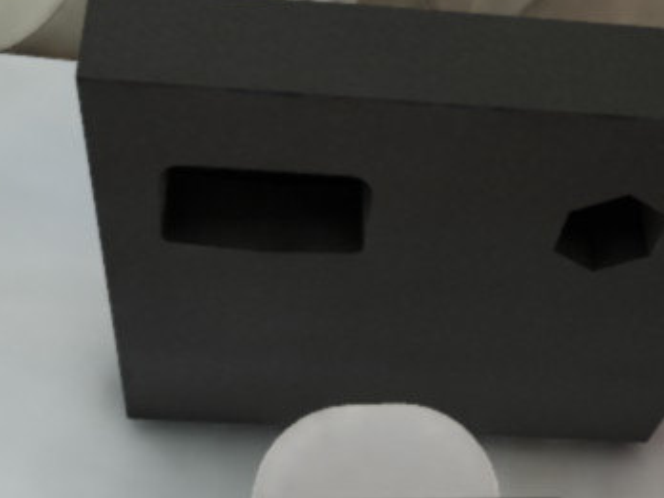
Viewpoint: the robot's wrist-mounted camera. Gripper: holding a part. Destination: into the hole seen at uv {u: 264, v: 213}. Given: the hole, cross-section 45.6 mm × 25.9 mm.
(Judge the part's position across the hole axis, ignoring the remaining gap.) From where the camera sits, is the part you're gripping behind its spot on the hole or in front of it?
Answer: In front

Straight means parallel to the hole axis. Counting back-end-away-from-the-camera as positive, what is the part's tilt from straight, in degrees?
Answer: 15 degrees

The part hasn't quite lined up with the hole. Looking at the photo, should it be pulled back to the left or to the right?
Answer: It should be pulled back to the left.

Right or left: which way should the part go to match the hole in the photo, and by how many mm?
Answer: Left, 22 mm
